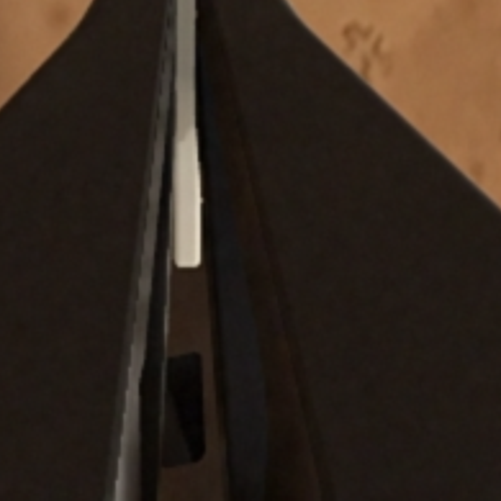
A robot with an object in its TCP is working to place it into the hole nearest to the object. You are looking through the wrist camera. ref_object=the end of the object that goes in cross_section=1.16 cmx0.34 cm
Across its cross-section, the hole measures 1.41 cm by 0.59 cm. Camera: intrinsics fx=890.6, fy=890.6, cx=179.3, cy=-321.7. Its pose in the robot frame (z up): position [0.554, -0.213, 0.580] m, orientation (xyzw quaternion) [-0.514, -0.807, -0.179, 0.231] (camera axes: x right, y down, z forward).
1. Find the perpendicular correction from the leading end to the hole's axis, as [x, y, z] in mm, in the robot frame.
[6.6, -6.9, 4.3]
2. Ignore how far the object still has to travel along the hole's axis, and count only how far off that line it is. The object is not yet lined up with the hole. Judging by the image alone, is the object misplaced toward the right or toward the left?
Toward the right
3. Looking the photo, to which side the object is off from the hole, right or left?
Right
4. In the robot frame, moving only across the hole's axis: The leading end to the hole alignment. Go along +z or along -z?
+z
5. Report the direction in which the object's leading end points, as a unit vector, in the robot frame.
[0.81, 0.55, -0.21]
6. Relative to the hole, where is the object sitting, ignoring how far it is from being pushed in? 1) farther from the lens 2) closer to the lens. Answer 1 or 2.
1
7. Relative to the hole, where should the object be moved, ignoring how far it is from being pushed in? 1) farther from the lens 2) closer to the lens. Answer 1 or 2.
2
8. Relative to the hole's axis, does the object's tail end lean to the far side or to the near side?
Near side
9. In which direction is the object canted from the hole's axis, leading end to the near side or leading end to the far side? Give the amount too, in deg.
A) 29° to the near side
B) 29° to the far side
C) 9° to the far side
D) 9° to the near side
C
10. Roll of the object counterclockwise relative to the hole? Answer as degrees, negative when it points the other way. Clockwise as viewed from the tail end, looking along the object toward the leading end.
-1
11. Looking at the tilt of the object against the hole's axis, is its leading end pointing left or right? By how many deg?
Left, 13°
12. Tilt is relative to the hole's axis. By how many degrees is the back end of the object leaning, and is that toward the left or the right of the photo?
13°, toward the right.
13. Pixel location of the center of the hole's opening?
(181, 406)
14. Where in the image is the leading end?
(186, 229)
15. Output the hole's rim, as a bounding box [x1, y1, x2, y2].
[159, 350, 205, 470]
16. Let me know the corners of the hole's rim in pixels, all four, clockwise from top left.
(160, 359), (201, 350), (205, 460), (159, 470)
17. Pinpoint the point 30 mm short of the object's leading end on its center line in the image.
(187, 47)
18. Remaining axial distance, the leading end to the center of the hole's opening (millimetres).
18.1 mm
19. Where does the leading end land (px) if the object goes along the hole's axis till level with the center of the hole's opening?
(218, 333)
